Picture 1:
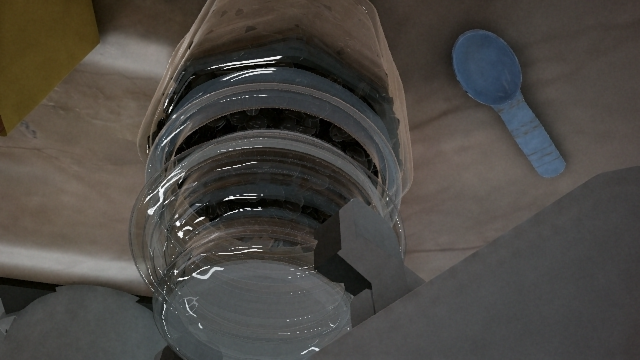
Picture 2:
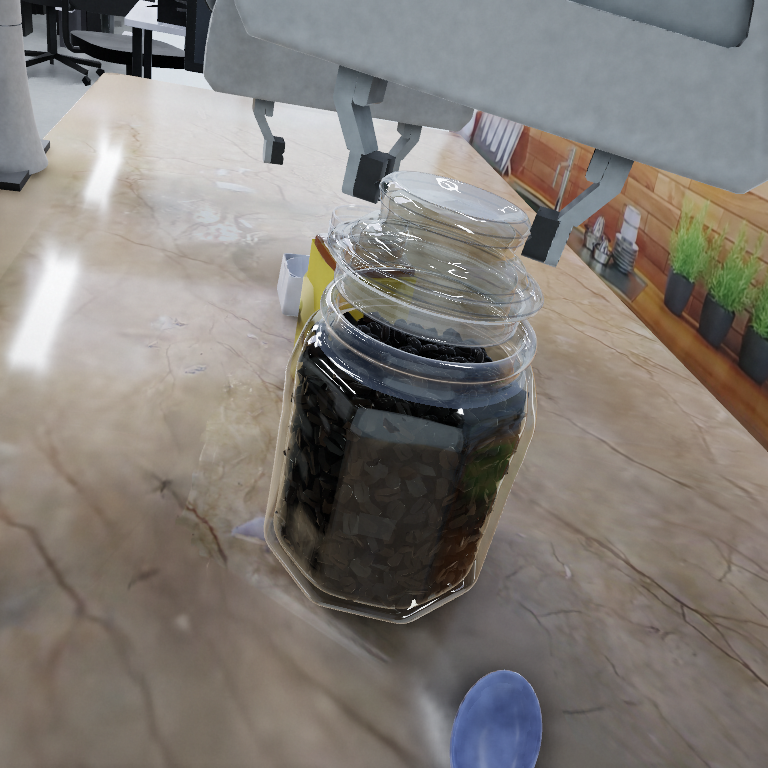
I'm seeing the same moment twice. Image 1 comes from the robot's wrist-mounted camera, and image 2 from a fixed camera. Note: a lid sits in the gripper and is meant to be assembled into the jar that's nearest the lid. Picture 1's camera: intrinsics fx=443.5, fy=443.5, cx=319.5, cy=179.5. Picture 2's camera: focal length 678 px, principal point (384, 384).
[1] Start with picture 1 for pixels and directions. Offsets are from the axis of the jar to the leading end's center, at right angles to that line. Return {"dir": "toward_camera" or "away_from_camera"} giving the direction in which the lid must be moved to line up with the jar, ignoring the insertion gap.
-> {"dir": "toward_camera"}

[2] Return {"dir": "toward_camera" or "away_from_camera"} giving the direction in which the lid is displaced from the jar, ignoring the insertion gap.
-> {"dir": "away_from_camera"}

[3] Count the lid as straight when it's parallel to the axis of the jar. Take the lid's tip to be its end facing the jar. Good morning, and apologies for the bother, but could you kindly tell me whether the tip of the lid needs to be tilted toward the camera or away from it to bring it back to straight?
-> Toward
